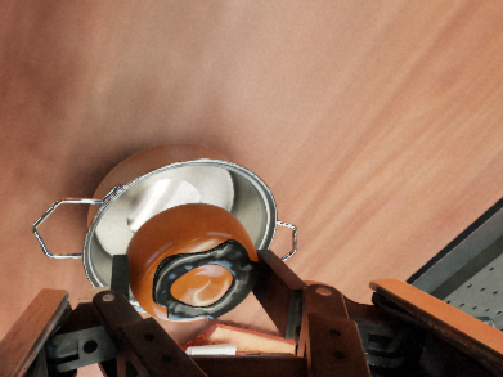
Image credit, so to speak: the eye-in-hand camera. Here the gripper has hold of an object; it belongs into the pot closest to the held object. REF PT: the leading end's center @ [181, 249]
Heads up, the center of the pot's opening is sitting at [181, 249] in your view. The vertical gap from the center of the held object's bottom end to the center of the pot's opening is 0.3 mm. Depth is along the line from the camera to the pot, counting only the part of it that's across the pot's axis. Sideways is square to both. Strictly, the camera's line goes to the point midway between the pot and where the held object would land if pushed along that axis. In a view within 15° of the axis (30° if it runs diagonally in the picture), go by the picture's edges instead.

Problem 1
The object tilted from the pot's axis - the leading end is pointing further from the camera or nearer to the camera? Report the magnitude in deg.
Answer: 1° further

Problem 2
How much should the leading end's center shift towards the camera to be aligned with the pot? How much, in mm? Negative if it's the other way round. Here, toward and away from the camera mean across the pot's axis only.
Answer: -0.2
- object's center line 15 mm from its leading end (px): [191, 270]
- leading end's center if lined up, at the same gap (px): [181, 249]
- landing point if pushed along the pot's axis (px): [181, 248]
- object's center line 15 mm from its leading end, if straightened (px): [191, 270]
